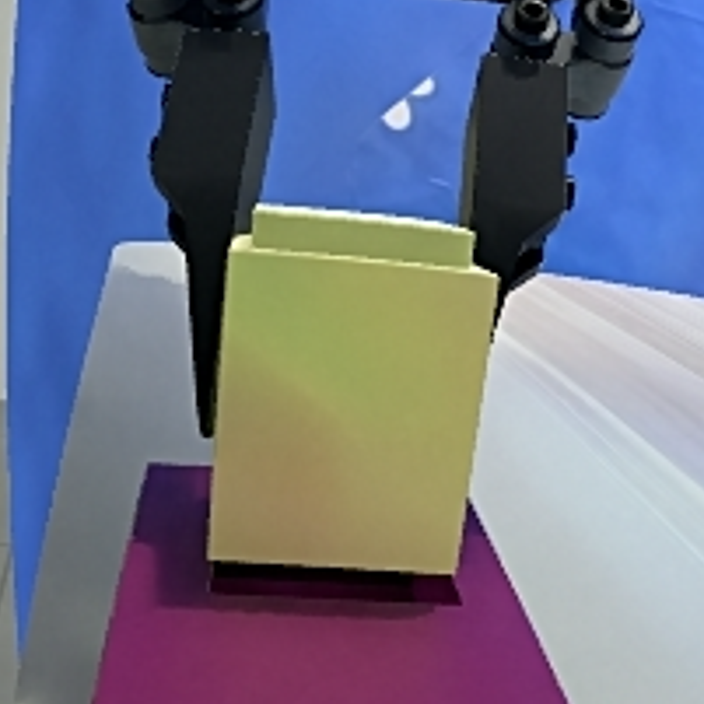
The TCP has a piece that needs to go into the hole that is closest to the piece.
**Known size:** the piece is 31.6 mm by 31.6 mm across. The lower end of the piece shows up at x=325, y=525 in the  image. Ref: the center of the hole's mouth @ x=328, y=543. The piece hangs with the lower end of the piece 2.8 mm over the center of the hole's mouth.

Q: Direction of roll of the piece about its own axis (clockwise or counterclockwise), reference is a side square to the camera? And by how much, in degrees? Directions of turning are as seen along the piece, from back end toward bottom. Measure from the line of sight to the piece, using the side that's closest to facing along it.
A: counterclockwise, 6°
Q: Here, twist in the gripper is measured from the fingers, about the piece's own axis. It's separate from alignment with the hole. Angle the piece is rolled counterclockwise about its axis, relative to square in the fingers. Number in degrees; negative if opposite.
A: 7
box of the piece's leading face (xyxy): [207, 484, 456, 576]
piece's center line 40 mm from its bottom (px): x=355, y=237
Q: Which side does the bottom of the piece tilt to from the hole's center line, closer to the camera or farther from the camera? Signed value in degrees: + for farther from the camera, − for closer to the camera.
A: -5
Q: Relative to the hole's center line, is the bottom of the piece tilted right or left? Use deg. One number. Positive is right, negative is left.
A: 0
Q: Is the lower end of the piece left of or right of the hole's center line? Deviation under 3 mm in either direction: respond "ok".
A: ok
